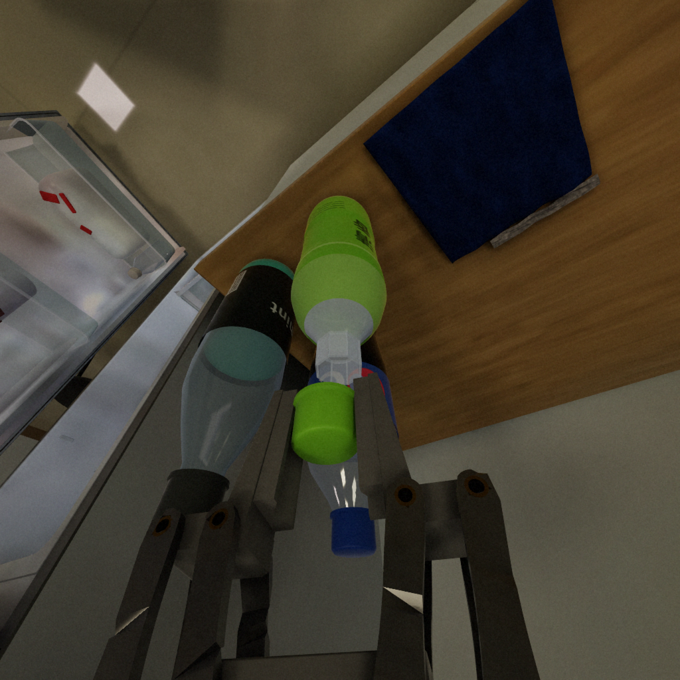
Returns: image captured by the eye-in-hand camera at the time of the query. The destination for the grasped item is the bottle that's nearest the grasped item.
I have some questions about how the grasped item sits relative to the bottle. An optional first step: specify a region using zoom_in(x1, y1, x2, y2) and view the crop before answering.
zoom_in(240, 310, 420, 490)
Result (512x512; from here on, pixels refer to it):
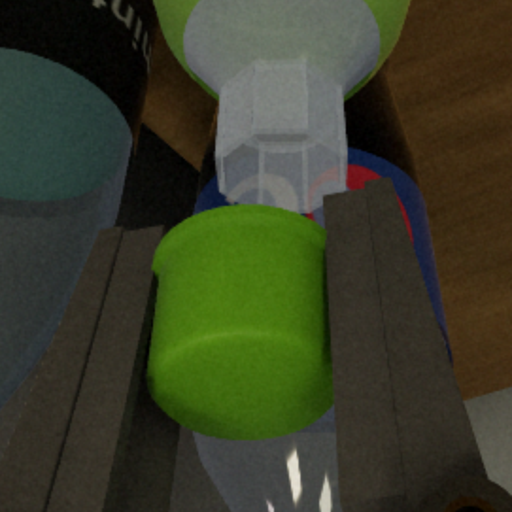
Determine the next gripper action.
Tilt the grasped item's tail end 5° away from the viewer, pivoting on its leading end. Move the grasped item 5.7 mm to the right. Then slide it straight on.
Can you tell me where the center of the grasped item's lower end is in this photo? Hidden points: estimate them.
x=248, y=271
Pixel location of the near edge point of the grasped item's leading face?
x=248, y=204
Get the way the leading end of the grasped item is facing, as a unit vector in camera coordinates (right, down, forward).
[-0.02, -0.60, 0.80]
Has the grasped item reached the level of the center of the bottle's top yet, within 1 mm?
No
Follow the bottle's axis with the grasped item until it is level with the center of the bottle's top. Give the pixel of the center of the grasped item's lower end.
x=252, y=174
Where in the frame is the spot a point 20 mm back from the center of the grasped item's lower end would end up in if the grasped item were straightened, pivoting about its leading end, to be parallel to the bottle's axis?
x=244, y=382
